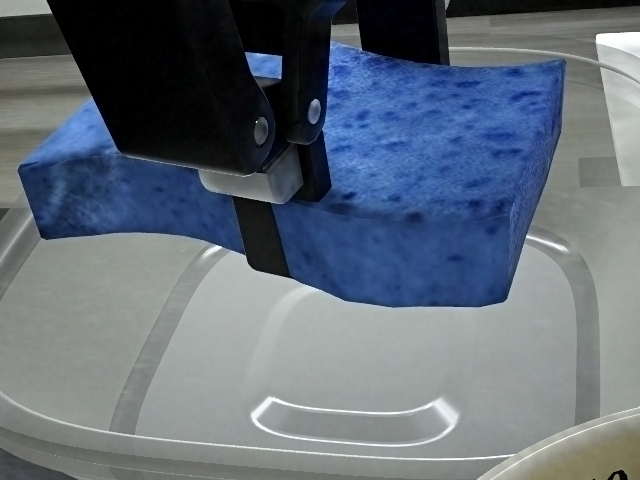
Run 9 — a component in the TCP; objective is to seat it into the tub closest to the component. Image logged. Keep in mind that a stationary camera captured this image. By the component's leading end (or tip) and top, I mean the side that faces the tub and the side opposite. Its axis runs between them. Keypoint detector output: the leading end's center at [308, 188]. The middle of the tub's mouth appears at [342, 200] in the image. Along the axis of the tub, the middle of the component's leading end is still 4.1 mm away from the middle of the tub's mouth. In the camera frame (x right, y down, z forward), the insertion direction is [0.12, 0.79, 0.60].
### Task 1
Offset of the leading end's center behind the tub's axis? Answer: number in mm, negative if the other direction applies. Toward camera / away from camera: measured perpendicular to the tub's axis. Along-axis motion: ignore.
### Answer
1.5

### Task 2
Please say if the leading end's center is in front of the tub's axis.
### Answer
No

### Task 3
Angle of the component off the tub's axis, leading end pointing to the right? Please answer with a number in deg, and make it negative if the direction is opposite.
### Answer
0

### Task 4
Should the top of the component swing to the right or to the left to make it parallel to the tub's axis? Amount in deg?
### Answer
0°

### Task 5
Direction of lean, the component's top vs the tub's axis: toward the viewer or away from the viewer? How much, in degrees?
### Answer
Away, 1°

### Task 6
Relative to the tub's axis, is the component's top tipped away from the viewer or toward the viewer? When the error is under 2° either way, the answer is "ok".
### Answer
ok

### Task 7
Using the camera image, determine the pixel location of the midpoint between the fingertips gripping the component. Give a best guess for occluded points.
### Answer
[361, 199]

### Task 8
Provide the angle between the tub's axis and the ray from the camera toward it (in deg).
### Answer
56°

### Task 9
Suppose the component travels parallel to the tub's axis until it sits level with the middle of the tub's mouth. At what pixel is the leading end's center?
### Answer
[310, 201]
